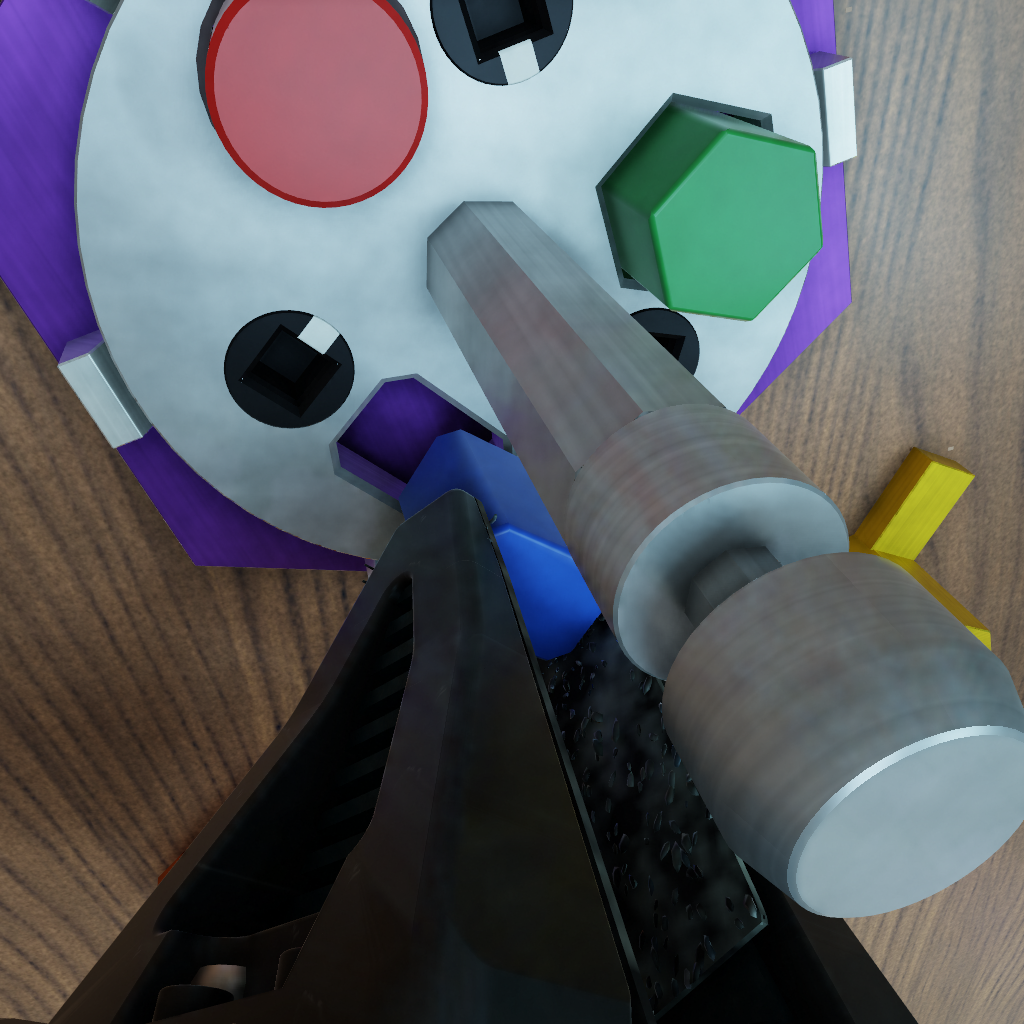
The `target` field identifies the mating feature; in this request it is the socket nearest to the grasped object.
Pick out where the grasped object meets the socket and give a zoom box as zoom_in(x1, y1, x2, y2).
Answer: zoom_in(190, 260, 650, 720)
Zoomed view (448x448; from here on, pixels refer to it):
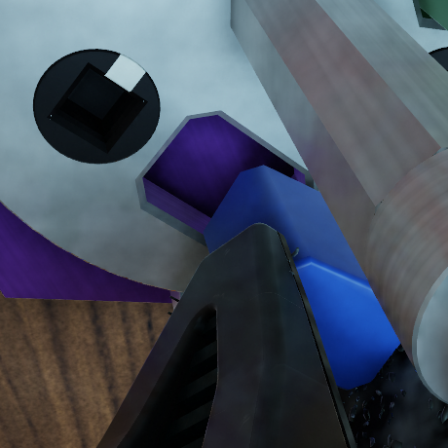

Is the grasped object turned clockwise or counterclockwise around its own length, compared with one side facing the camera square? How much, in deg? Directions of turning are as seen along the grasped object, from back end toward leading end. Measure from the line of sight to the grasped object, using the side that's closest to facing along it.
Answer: 35.3° counterclockwise

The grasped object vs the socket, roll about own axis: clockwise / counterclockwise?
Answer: Counterclockwise

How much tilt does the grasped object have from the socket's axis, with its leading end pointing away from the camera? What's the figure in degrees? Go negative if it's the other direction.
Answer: 0.9

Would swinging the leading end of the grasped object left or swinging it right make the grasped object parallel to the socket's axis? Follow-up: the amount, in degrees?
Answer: 1.2° right

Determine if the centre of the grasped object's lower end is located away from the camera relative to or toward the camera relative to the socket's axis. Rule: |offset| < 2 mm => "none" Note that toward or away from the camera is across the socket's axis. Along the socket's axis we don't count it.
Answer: Away

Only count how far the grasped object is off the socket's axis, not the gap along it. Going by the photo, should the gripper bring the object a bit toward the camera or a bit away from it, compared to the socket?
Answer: A bit toward the camera, 9.2 mm.

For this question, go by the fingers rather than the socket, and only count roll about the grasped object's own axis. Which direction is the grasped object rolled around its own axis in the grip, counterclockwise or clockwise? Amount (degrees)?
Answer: 7.9° counterclockwise
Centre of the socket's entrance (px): (228, 191)
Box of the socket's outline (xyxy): [139, 115, 311, 258]
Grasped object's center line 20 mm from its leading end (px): (310, 287)
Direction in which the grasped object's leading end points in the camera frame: [-0.27, -0.51, 0.82]
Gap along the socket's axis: 3.1 mm
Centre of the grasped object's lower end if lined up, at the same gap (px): (231, 199)
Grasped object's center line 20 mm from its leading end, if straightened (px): (308, 289)
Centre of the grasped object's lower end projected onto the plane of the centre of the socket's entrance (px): (277, 218)
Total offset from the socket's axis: 11.2 mm
